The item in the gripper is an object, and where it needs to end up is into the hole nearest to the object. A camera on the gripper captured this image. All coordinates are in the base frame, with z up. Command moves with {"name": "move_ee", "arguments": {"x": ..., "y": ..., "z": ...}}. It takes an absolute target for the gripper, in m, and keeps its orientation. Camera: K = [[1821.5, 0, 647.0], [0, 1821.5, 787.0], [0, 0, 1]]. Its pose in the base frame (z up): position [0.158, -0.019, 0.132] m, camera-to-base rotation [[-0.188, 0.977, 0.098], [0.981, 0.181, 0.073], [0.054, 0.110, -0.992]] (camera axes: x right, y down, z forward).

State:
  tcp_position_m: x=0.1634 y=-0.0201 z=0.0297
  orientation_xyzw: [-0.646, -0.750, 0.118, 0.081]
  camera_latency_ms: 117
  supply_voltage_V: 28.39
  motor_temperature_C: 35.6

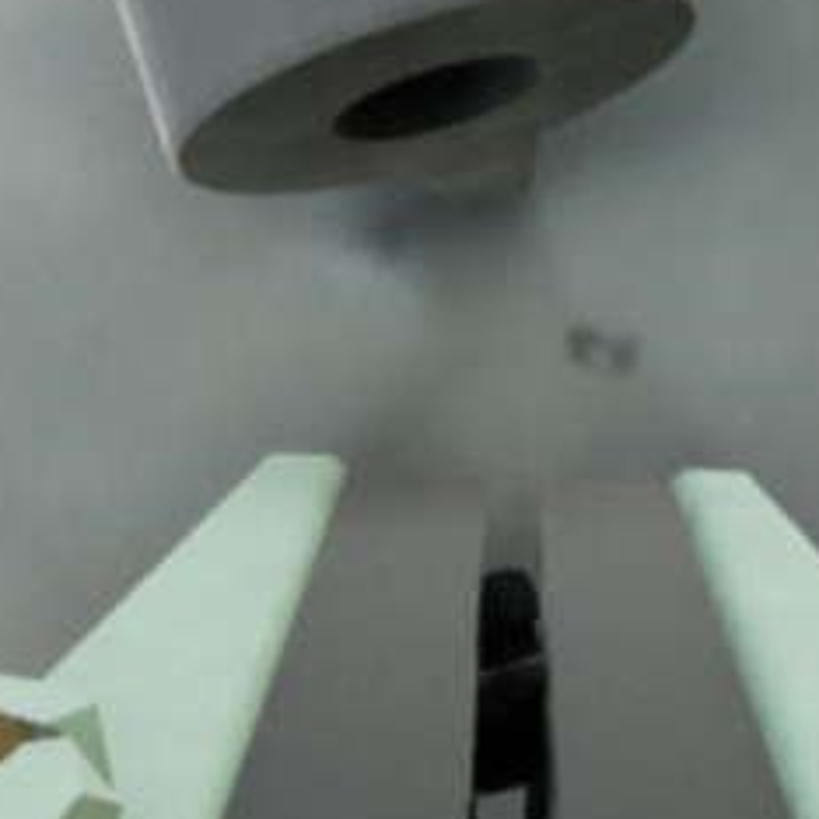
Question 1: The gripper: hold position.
{"name": "move_ee", "arguments": {"x": 0.1634, "y": -0.0201, "z": 0.0297}}

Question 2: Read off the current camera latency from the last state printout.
117 ms
